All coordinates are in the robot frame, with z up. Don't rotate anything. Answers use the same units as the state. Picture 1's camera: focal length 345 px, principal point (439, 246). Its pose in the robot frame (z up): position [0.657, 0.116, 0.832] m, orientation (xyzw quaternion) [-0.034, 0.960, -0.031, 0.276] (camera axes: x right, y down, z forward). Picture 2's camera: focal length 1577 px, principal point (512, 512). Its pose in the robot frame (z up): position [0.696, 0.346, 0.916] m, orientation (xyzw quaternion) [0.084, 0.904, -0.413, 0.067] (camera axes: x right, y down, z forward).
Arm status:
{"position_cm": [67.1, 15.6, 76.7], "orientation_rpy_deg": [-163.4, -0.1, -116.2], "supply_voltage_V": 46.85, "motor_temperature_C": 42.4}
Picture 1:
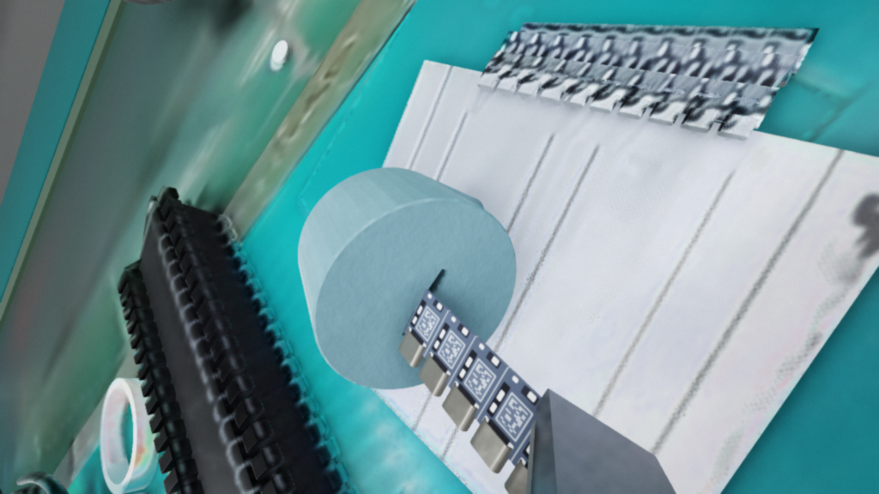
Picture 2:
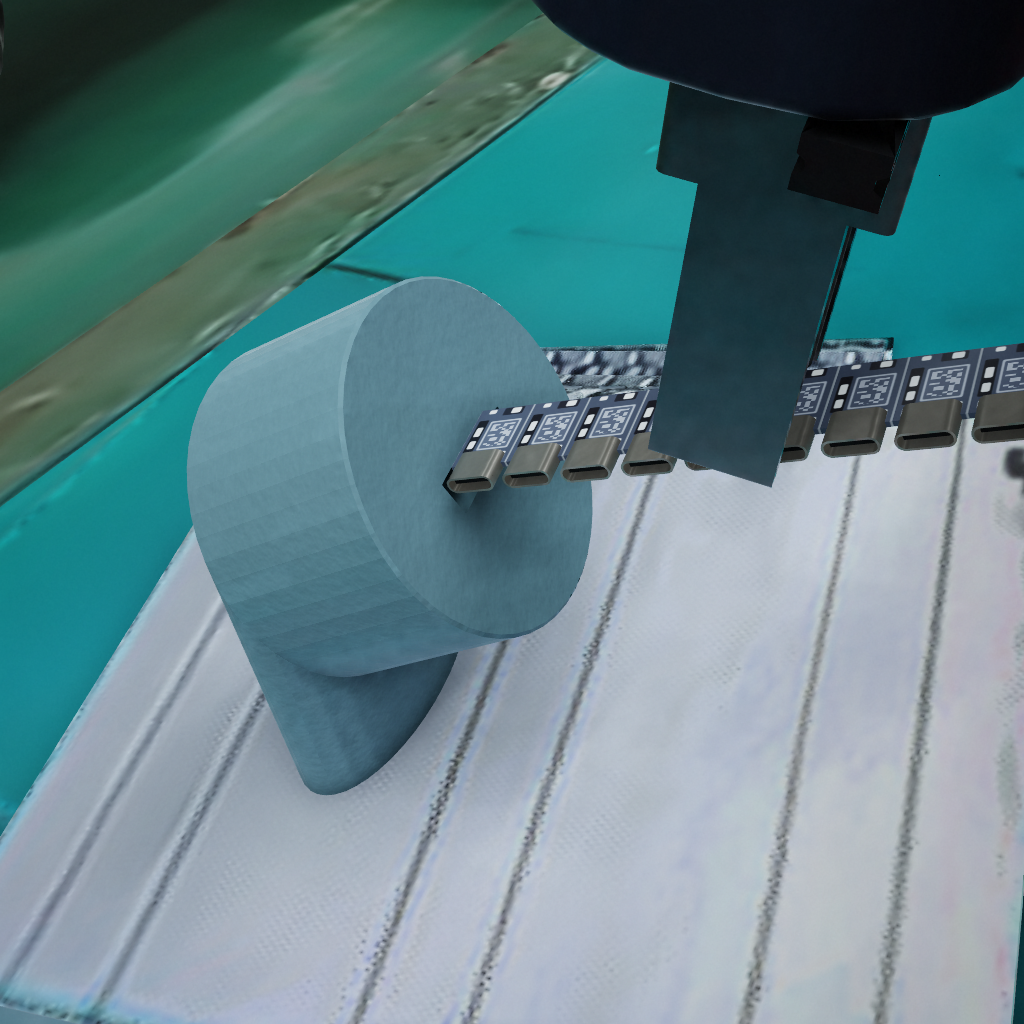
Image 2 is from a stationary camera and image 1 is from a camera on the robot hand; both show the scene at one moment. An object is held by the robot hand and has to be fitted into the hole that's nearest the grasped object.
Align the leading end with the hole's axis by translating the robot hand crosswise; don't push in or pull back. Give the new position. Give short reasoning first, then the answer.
Now at [67.1, 15.6, 76.7]
Move by [-0.3, -0.3, -0.4]
x: 67.1 - 0.3 = 66.8
y: 15.6 - 0.3 = 15.3
z: 76.7 - 0.4 = 76.3
Final answer: [66.8, 15.3, 76.3]
